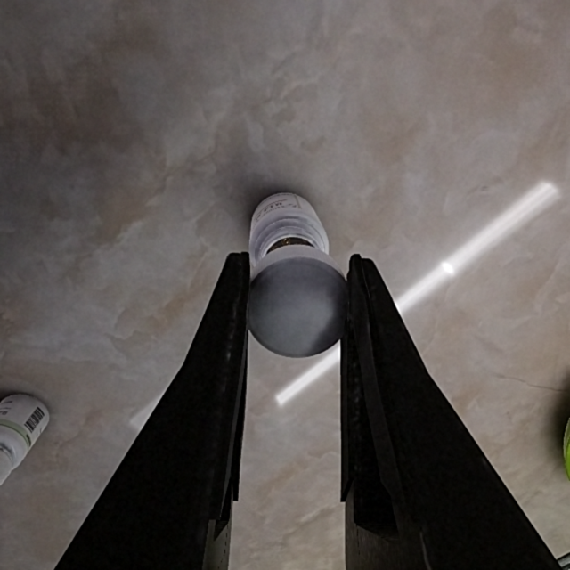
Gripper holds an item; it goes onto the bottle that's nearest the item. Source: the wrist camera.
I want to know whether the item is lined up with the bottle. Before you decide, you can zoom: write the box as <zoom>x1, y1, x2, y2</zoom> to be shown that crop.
<zoom>230, 160, 440, 370</zoom>
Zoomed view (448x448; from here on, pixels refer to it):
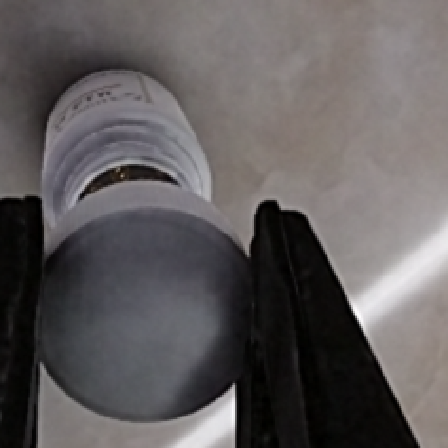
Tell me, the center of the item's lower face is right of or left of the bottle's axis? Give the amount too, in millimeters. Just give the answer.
0 mm
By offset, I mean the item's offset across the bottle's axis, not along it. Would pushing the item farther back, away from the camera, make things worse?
No
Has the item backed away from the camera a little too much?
No
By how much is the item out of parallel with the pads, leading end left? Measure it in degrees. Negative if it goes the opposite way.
0
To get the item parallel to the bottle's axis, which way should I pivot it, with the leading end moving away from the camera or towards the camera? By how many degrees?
5° towards
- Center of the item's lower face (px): [142, 284]
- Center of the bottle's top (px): [132, 223]
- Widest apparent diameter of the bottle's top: 135 px
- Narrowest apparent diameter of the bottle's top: 126 px
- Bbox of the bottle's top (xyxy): [64, 157, 198, 283]
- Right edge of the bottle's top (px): [200, 209]
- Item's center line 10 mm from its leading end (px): [146, 312]
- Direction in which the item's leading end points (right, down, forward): [-0.02, -0.33, 0.94]
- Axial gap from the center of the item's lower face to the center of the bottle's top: 39 mm
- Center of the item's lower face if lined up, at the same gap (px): [152, 322]
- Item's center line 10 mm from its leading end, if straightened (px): [148, 318]
